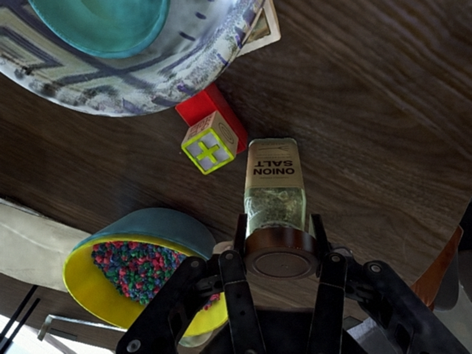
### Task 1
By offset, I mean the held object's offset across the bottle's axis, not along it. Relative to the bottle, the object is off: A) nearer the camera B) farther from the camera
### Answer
A

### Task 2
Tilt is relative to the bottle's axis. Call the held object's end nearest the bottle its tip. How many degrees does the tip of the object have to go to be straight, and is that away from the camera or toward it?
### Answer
10°, away from the camera

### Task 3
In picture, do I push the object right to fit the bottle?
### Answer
No

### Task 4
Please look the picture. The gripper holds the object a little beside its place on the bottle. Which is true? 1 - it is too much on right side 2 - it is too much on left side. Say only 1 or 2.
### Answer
1
